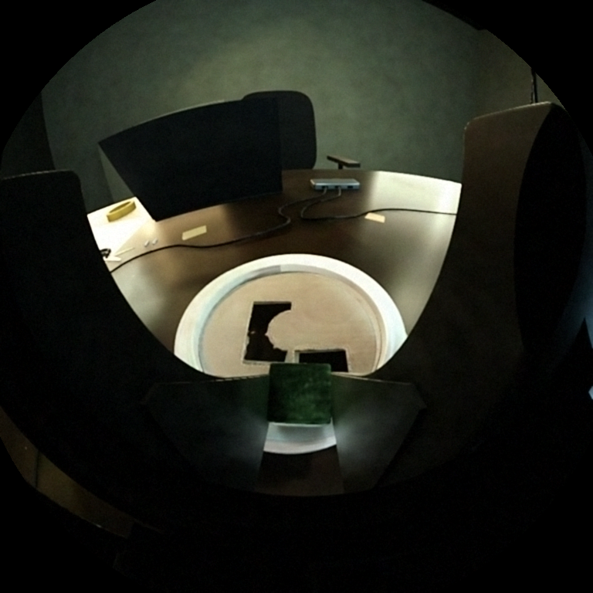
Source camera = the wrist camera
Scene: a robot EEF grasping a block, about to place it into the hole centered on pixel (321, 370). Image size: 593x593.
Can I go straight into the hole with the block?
Not yet. Swing the block's upper end 11° away from the viewer, pivoting on its bottom. Roll it 3° anticlockwise, as seen from its upper end. Move the block 1.13 cm to the right and 2.62 cm away from the viewer. Then slide it straight in.

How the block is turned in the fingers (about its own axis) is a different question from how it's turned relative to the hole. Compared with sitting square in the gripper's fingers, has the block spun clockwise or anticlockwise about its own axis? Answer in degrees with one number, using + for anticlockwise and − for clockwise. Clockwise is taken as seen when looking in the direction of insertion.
-2

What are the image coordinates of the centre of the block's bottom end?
(301, 401)

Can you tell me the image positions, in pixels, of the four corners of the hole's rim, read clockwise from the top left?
(294, 350), (345, 348), (352, 392), (294, 395)

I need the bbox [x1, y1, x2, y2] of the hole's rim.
[294, 348, 352, 395]

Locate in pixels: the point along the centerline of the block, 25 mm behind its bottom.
(299, 394)

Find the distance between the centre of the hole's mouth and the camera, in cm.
15.3 cm

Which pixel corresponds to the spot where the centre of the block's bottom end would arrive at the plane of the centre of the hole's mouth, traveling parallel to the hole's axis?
(301, 406)

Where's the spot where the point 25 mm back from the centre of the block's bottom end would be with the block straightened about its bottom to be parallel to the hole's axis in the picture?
(300, 384)
